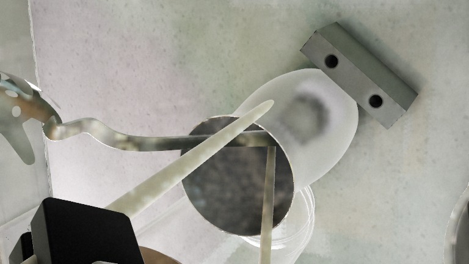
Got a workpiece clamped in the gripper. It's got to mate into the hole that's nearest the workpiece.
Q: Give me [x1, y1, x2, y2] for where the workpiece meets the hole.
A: [250, 30, 370, 150]
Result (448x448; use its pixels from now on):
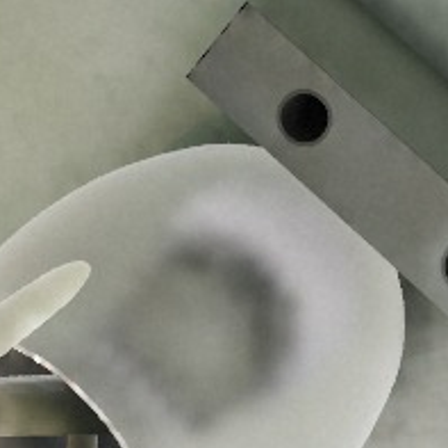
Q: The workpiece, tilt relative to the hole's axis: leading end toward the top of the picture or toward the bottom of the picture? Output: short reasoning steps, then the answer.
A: Leading end at (83, 268)
30 mm back along its center line: (37, 302)
If it were straight, that would be at (2, 319)
The difference has a component of 20.9 px toward the top of the picture
At about 6.87 px/mm, that's 20.9 / 6.87 = 3.0 mm
Its rear end leans asin(3.0 / 30) = 6° that way, so its leading end points toward the bottom of the picture
Final answer: Down
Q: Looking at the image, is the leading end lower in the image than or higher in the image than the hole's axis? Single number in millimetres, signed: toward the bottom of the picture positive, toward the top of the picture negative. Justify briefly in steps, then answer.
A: Leading end at (83, 268), hole at (304, 118)
Gap along the axis ≈ 111.6 mm
Pushed straight in, it lands at (296, 133)
Its miss has a component of 16.4 px toward the bottom of the picture
Scale that way ≈ 5.01 px/mm
Offset = 16.4 / 5.01 = 3.3 mm
Final answer: 3.3
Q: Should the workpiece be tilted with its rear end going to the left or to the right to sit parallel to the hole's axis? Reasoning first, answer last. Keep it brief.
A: Leading end at (83, 268)
30 mm back along its center line: (37, 302)
If it were straight, that would be at (2, 319)
The difference has a component of 33.4 px to the right
At about 6.57 px/mm, that's 33.4 / 6.57 = 5.1 mm
Its rear end leans asin(5.1 / 30) = 10° that way, so its leading end points to the left
Final answer: Left
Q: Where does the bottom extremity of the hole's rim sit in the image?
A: (303, 142)
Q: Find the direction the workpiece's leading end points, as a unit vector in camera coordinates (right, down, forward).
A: [0.28, -0.21, 0.94]
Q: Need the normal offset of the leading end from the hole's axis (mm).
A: 3.6 mm
